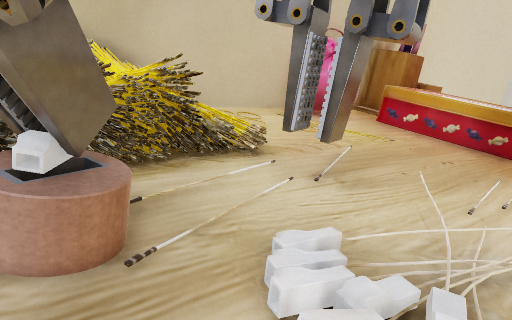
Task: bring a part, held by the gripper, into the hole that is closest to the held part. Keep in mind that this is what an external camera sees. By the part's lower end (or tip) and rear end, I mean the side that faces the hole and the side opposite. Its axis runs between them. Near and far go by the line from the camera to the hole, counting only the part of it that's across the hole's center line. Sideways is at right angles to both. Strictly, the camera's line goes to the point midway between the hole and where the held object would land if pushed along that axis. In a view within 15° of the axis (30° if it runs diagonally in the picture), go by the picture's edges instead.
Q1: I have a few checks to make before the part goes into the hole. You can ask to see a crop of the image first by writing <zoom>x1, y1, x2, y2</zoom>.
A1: <zoom>0, 90, 160, 250</zoom>
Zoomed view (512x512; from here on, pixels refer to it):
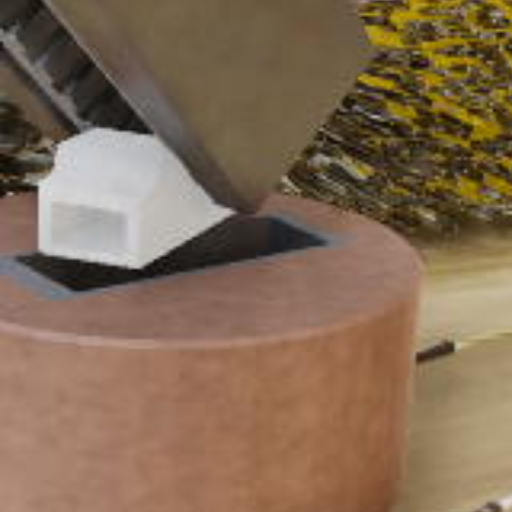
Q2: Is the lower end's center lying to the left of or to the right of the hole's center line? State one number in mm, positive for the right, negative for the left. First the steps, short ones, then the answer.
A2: Lower end at (162, 222), hole at (182, 250)
Gap along the axis ≈ 0.6 mm
Pushed straight in, it lands at (161, 227)
Its miss has a component of 21.7 px to the left
Scale that way ≈ 10.92 px/mm
Offset = 21.7 / 10.92 = 2.0 mm
Answer: -2.0
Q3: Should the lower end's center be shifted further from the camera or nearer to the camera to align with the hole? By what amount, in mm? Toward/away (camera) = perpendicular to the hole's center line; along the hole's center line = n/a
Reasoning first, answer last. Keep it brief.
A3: Lower end at (162, 222), hole at (182, 250)
Gap along the axis ≈ 0.6 mm
Pushed straight in, it lands at (161, 227)
Its miss has a component of 21.8 px further from the camera
Scale that way ≈ 3.23 px/mm
Offset = 21.8 / 3.23 = 6.7 mm
Answer: 6.7 mm nearer
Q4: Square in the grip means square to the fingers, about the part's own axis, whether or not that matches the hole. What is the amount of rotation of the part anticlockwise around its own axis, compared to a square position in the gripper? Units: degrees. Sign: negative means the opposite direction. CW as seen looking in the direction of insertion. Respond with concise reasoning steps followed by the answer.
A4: Across its lower end, its midline runs from (114, 215) to (209, 230)
Square in the fingers, that would run from (125, 211) to (199, 234)
So it's rolled about 19° anticlockwise
Answer: +19
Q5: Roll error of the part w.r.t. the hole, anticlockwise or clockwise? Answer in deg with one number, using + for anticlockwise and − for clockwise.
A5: +30
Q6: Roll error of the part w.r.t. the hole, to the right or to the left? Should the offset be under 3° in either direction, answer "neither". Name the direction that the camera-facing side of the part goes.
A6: Right
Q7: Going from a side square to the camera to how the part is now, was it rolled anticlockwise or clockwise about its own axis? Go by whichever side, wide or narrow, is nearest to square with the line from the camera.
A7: Clockwise
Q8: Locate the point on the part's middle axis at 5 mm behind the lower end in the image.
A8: (162, 176)
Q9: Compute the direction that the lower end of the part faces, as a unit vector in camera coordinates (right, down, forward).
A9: [-0.16, 0.95, 0.28]
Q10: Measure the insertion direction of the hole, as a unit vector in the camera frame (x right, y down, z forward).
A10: [-0.17, 0.95, 0.27]
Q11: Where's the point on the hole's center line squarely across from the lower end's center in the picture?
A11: (183, 244)
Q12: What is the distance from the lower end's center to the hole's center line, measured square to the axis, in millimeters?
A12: 7.0
